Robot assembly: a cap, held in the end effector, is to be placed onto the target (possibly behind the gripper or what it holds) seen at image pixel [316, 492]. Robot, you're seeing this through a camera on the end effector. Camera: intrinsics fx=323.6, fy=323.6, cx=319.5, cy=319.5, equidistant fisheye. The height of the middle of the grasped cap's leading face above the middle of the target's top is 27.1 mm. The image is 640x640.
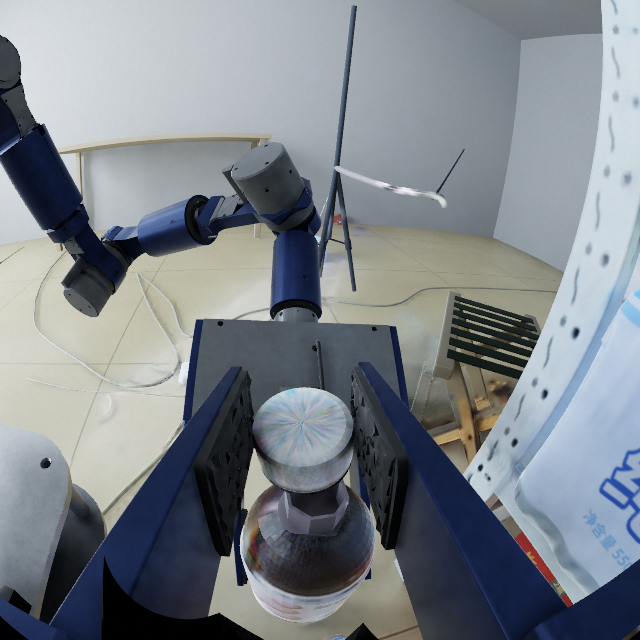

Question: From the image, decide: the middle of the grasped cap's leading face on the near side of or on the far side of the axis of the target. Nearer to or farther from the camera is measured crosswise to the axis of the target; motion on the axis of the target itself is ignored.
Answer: Near side
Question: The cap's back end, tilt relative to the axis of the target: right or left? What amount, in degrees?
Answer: Left, 6°
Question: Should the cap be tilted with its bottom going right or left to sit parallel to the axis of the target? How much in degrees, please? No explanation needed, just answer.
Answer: Left, 6°
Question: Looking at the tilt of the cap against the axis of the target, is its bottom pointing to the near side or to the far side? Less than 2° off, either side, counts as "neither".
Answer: Far side
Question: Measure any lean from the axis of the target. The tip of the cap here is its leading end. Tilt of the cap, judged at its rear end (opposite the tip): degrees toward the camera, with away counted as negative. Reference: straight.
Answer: 7°
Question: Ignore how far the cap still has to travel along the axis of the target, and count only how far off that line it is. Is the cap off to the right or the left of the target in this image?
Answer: The left
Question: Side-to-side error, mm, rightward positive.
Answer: -6.3 mm
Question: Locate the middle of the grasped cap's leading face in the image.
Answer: [305, 453]
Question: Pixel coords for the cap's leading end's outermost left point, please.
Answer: [260, 448]
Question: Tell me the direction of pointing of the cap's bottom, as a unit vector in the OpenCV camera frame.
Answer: [0.02, 0.82, 0.57]
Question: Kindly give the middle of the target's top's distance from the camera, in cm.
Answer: 13.7 cm
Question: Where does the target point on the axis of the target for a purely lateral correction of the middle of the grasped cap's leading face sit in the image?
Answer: [323, 452]
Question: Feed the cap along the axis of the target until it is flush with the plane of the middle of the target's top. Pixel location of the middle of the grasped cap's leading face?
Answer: [301, 493]
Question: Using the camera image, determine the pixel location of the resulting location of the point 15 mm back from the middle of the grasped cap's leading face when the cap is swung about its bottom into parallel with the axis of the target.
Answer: [308, 424]
